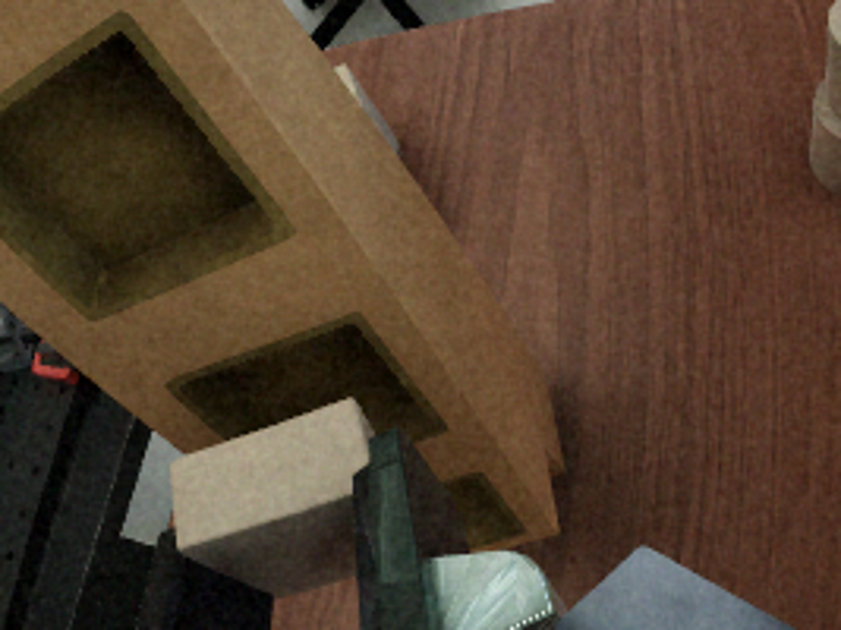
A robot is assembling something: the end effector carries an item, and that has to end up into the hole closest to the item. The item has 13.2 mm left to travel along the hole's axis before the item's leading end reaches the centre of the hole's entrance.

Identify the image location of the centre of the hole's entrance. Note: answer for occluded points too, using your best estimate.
[310, 410]

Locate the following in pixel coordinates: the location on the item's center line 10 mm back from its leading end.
[302, 528]

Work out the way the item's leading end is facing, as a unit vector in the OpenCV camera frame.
[-0.16, -0.64, 0.75]

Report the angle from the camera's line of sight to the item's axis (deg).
60°

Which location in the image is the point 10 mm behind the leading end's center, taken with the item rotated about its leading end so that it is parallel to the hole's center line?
[289, 529]

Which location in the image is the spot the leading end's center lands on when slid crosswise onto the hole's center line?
[308, 477]

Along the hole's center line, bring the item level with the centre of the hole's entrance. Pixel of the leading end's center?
[294, 405]

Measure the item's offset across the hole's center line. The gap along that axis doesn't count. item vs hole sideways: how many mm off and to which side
2.6 mm, left

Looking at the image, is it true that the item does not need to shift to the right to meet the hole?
No

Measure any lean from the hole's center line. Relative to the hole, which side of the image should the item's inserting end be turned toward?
Right

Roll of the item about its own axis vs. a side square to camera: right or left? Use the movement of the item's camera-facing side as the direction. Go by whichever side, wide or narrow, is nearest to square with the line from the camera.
left

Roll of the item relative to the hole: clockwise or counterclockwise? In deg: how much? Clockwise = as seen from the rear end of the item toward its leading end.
clockwise, 10°

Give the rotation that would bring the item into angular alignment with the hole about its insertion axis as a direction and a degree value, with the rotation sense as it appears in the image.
anticlockwise 10 deg
